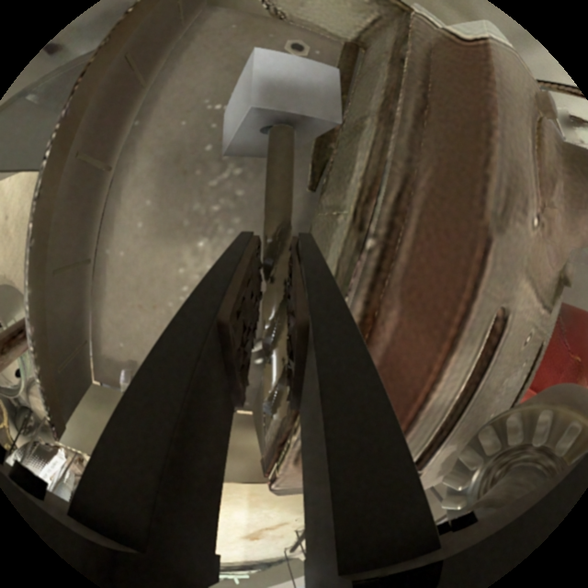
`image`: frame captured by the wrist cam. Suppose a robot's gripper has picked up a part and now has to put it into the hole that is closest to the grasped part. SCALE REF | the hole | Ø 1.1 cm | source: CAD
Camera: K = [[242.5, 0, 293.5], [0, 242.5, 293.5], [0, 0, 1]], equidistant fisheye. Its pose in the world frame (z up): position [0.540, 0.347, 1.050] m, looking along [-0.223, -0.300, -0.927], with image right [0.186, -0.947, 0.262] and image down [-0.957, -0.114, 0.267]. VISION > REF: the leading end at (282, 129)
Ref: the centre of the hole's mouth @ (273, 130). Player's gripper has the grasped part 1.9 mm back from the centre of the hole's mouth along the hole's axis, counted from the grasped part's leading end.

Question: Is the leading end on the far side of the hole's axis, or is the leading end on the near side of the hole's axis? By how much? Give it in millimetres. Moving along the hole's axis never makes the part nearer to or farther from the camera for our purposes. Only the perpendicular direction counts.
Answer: Near side, 5.4 mm

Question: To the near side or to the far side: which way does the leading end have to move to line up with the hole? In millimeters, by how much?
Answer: Far side, 5.4 mm

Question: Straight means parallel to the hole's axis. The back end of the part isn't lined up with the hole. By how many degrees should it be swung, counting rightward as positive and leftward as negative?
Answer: +2°

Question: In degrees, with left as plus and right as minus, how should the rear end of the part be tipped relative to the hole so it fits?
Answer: -2°

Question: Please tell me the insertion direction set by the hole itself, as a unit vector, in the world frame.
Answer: [0.98, 0.19, 0.00]

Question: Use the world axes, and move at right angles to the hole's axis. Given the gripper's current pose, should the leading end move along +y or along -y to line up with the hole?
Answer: +y

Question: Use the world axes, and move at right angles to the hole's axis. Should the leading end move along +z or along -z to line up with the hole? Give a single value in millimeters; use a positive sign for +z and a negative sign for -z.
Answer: -6.0

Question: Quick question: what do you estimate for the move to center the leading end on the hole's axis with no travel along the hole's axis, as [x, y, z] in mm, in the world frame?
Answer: [-0.5, 2.4, -6.0]

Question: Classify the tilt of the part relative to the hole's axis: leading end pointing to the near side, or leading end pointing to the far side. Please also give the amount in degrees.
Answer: Far side, 7 degrees

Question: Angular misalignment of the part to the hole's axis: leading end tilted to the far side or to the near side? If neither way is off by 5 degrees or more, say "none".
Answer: Far side
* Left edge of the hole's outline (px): (259, 130)
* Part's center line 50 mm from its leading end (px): (276, 255)
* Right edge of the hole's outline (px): (286, 130)
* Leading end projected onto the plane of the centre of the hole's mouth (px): (282, 125)
